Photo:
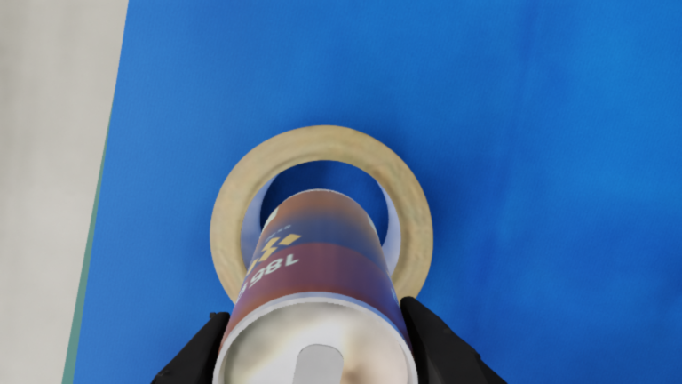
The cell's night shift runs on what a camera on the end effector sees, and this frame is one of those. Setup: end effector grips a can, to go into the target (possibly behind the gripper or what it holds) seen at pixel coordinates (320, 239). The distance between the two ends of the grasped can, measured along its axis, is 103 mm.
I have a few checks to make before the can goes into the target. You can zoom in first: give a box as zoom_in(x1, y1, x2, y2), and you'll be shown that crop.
zoom_in(100, 14, 470, 384)
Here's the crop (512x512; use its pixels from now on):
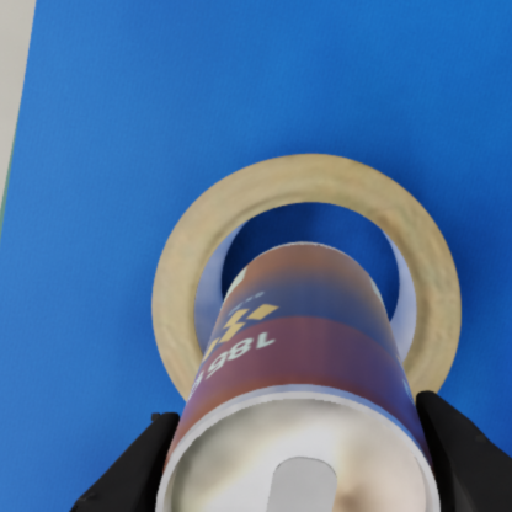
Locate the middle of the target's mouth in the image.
(305, 311)
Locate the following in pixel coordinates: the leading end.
(304, 315)
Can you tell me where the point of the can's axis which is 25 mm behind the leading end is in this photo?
(303, 346)
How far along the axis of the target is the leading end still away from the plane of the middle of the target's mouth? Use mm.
Unclear from nearly end-on: probably 0 to 19 mm. A look from the side would help.
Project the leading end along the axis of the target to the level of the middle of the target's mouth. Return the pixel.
(305, 308)
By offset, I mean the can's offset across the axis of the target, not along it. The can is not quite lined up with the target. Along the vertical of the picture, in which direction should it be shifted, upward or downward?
Downward
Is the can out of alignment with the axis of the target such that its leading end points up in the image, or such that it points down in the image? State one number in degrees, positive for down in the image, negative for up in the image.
-8
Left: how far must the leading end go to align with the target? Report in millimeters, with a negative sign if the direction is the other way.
0
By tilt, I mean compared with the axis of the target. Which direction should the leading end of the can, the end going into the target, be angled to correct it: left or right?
right
